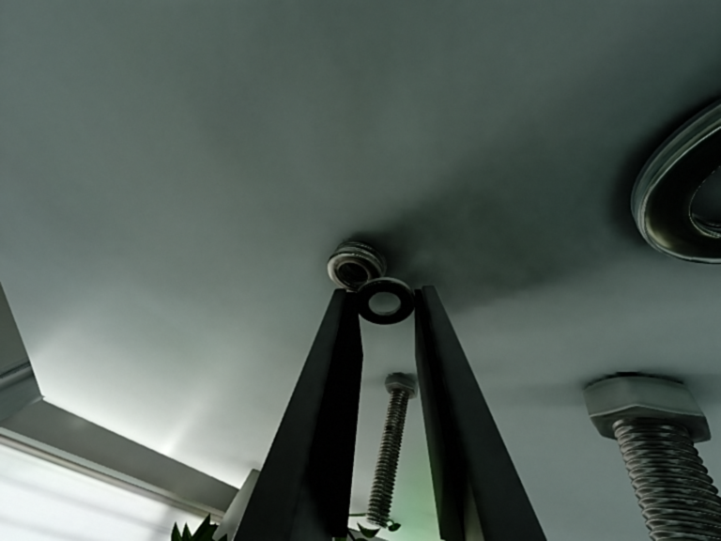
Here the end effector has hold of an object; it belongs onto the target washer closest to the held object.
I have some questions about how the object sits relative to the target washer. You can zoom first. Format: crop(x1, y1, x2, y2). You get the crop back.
crop(280, 160, 510, 390)
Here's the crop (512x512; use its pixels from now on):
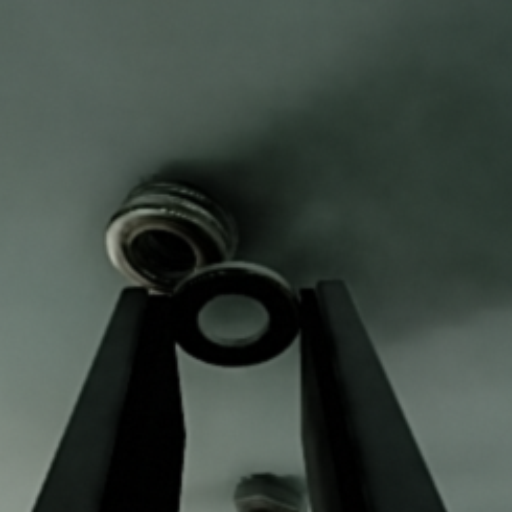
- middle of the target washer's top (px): (163, 256)
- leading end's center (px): (233, 313)
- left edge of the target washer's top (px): (104, 234)
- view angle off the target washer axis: 47 deg
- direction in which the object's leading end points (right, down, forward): [0.06, -0.59, 0.81]
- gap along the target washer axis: 5.4 mm
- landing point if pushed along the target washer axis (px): (240, 287)
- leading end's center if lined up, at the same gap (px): (152, 280)

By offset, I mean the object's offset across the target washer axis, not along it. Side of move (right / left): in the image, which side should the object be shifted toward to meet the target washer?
Left

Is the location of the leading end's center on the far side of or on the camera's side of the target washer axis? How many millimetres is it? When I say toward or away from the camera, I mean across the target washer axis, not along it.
far side, 0.6 mm

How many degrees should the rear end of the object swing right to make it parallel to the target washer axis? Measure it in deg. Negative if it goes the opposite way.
-11

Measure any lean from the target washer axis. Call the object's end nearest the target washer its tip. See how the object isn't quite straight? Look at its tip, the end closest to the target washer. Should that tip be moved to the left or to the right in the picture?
Right

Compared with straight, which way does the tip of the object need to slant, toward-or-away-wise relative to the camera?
Toward the camera

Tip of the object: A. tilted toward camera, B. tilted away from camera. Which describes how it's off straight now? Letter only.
B
